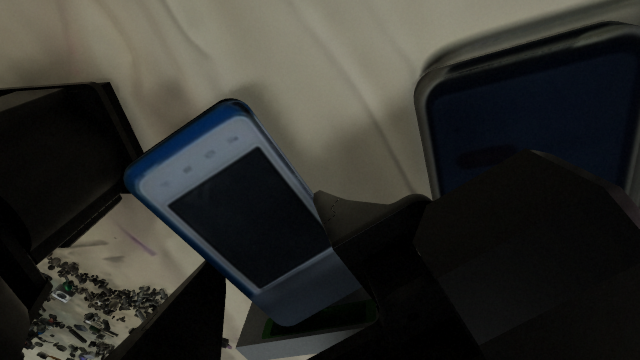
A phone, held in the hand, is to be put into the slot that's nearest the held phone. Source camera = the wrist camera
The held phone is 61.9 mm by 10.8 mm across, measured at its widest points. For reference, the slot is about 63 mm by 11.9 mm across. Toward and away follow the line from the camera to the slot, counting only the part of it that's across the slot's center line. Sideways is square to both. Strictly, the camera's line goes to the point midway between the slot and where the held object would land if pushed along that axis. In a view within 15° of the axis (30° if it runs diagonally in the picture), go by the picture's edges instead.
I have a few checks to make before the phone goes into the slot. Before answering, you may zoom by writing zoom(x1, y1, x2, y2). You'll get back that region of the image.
zoom(150, 50, 460, 360)
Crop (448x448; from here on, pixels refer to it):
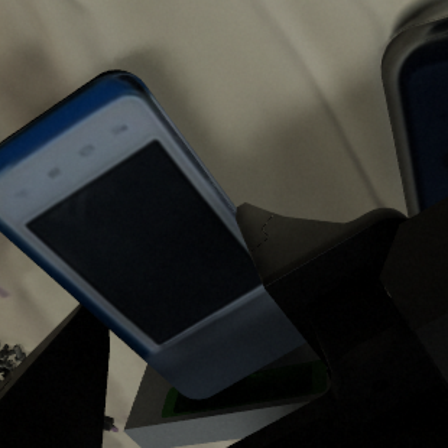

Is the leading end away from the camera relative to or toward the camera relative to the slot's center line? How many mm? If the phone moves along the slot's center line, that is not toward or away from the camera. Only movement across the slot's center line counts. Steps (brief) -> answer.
Leading end at (256, 361), slot at (239, 389)
Gap along the axis ≈ 4.7 mm
Pushed straight in, it lands at (261, 368)
Its miss has a component of 1.6 px away from the camera
Scale that way ≈ 1.85 px/mm
Offset = 1.6 / 1.85 = 0.9 mm
So: Away, 0.9 mm

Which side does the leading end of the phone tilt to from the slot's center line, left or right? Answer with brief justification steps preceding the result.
Leading end at (256, 361)
50 mm back along its center line: (186, 285)
If it were straight, that would be at (196, 278)
The difference has a component of 11.4 px left
At about 2.83 px/mm, that's 11.4 / 2.83 = 4.0 mm
Its rear end leans asin(4.0 / 50) = 5° that way, so its leading end points right
So: Right

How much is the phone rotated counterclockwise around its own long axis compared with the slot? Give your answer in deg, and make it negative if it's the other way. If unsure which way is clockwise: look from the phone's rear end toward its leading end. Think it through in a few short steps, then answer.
Across its leading end, its midline runs from (203, 392) to (311, 329)
Matched to the slot, that would run from (204, 374) to (314, 346)
So it's rolled about 18° counterclockwise
So: 18

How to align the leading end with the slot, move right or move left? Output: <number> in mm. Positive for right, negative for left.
-12.1

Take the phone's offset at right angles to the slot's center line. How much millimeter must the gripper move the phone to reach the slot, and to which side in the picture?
12.1 mm to the left
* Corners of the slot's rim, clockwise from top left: (179, 388), (311, 363), (311, 391), (172, 414)
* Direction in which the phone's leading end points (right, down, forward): [0.51, 0.73, 0.45]
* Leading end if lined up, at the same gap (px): (234, 383)
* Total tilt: 5°
